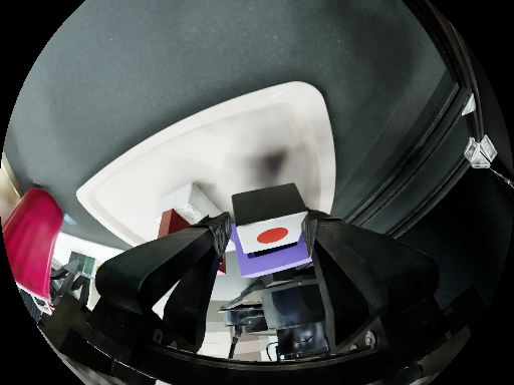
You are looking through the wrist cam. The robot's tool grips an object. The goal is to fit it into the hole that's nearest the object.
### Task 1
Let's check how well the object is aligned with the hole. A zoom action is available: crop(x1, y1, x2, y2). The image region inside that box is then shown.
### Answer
crop(230, 170, 340, 280)
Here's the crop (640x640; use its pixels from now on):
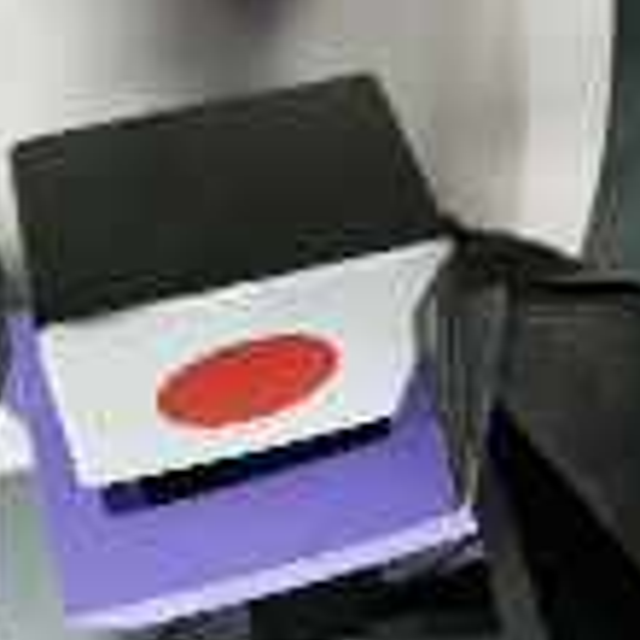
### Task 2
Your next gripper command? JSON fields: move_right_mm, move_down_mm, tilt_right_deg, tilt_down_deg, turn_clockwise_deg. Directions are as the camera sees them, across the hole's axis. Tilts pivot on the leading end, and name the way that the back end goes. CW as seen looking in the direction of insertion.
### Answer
{"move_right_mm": -1.9, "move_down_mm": -0.1, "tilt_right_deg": -11, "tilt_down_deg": 13, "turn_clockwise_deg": 1}
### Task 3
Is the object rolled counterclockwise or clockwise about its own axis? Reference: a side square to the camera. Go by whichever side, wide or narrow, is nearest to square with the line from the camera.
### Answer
counterclockwise
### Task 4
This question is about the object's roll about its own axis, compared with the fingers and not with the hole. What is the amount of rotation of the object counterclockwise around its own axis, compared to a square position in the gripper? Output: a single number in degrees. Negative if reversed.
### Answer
13
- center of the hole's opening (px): (228, 401)
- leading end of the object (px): (222, 378)
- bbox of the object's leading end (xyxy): [55, 273, 399, 491]
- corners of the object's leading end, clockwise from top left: (55, 338), (346, 273), (399, 416), (83, 491)
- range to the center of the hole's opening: 13.4 cm
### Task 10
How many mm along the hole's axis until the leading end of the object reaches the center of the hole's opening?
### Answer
Unclear from this far: about 10 to 24 mm. A closer look would settle it.
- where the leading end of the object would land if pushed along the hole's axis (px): (242, 400)
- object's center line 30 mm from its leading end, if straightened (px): (154, 301)
